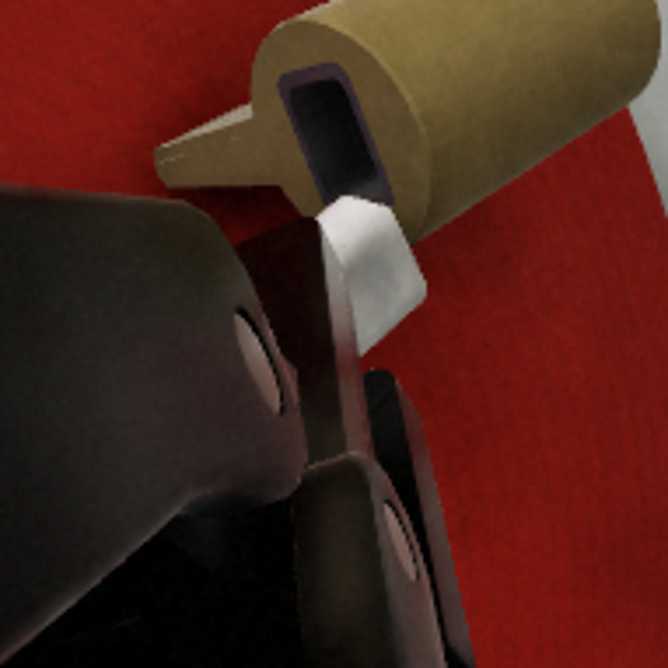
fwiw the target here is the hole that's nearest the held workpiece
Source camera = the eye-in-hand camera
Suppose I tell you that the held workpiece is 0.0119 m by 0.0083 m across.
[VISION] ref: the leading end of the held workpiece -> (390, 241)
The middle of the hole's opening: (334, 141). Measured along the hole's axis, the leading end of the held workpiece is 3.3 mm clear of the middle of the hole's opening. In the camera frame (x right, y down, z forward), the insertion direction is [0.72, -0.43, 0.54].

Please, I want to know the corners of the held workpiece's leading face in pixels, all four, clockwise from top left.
(343, 188), (394, 202), (437, 295), (386, 277)

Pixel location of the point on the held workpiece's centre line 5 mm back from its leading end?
(355, 271)

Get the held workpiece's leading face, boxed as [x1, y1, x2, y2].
[343, 188, 437, 295]

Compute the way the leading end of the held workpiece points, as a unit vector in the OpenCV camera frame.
[0.72, -0.60, 0.36]

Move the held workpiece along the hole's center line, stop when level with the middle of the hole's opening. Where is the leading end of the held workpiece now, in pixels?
(412, 227)

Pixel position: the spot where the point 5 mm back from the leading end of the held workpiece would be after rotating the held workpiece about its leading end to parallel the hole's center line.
(355, 263)

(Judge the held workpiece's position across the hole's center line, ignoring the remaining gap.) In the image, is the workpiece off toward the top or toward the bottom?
Bottom

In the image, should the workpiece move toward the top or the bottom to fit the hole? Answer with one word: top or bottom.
top

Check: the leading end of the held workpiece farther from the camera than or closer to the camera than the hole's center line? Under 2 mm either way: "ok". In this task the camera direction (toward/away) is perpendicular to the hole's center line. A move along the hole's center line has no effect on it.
closer

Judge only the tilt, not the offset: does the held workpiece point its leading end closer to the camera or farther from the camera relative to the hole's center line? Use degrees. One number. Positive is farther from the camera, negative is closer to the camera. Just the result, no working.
-11

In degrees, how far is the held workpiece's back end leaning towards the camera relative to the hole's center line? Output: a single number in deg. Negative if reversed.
-11

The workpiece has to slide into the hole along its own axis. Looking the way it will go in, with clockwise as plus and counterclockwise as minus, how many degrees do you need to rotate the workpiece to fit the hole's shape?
-11°

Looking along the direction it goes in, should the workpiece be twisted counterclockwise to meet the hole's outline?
Yes.
